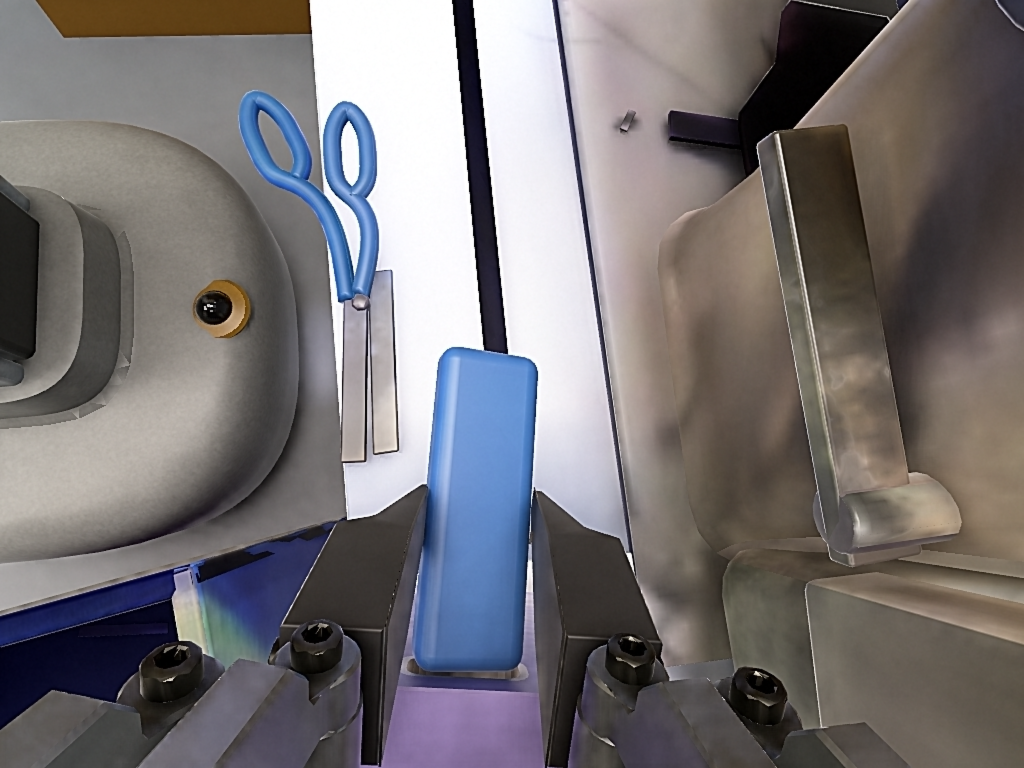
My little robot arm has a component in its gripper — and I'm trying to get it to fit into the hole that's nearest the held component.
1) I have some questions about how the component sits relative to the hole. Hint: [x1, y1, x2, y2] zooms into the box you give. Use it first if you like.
[250, 210, 800, 760]
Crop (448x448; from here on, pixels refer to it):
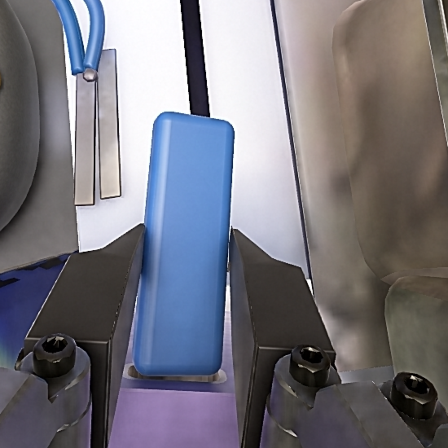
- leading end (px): (176, 374)
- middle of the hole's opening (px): (173, 372)
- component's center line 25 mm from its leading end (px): (184, 272)
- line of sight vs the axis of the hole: 74°

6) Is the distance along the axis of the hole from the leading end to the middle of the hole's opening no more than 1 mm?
yes
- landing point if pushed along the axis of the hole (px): (176, 375)
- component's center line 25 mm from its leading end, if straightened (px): (184, 273)
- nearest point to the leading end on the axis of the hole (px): (174, 371)

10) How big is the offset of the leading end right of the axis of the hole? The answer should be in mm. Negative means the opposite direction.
1

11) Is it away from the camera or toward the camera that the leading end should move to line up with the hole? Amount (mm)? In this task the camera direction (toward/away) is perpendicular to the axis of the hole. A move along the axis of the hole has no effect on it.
away, 2 mm

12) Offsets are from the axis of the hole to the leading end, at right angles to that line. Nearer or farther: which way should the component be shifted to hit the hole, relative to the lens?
Farther

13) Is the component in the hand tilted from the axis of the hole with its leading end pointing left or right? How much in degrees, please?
0°

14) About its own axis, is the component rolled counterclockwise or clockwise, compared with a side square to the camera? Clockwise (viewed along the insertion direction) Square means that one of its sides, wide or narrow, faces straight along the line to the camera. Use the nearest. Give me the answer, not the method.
counterclockwise

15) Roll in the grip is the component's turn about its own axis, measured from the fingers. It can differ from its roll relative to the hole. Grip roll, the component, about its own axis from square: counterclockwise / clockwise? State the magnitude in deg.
counterclockwise, 13°

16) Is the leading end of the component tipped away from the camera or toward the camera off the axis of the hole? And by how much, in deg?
toward, 1°

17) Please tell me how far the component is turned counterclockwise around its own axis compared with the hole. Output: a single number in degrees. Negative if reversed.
12
